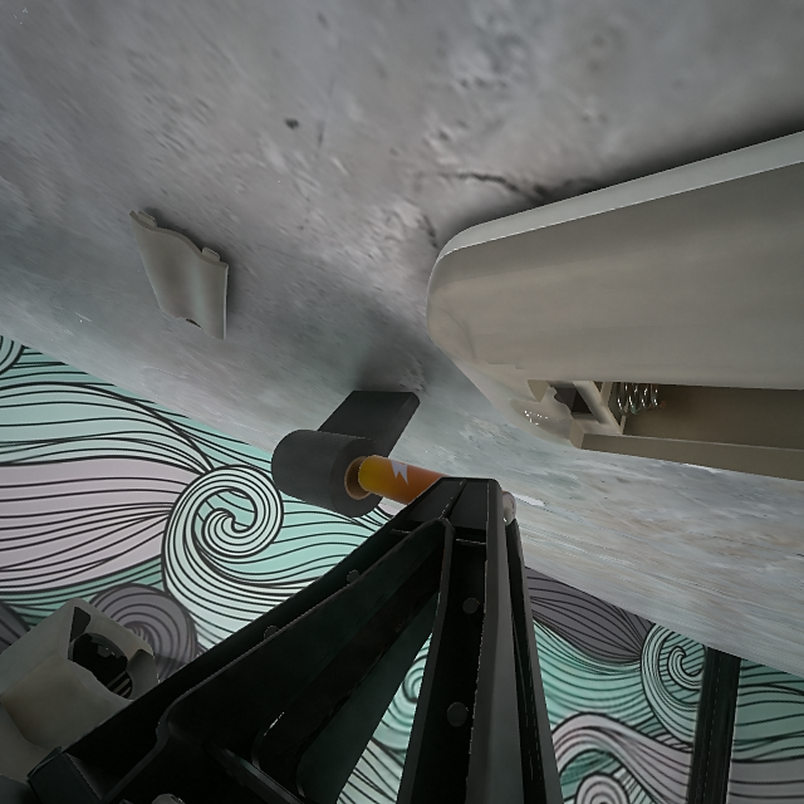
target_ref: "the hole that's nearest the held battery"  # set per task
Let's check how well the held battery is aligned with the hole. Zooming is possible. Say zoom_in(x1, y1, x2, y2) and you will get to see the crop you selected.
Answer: zoom_in(320, 420, 450, 550)
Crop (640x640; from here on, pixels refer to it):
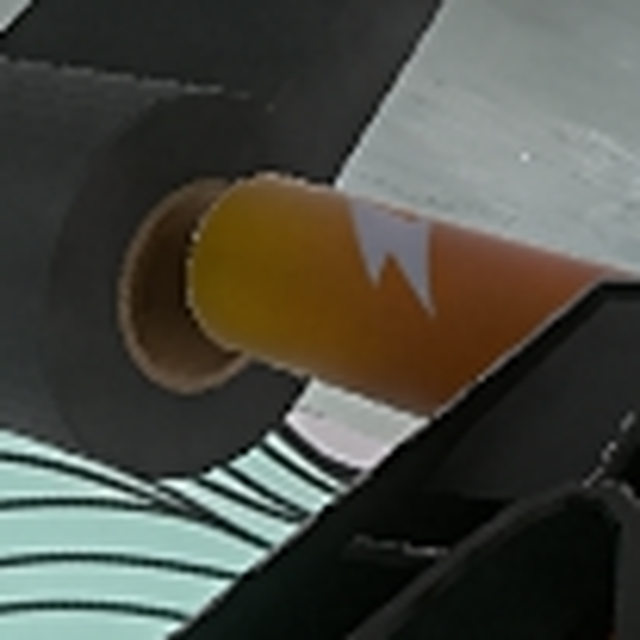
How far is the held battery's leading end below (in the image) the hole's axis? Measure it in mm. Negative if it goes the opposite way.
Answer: -2.1
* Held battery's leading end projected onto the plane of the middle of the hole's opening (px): (179, 243)
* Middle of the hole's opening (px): (203, 285)
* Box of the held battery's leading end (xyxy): [178, 171, 313, 347]
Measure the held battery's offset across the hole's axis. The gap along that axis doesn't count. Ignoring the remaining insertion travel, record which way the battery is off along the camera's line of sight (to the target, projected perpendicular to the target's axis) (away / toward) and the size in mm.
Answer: Toward, 2.7 mm
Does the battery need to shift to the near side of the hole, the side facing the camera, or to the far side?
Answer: far
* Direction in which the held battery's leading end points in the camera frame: [-0.72, -0.10, 0.69]
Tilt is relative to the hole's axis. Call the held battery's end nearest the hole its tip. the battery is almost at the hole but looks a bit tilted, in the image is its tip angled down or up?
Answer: its tip is angled up.
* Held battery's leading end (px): (248, 259)
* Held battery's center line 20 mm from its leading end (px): (510, 343)
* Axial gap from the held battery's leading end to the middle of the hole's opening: 6.1 mm
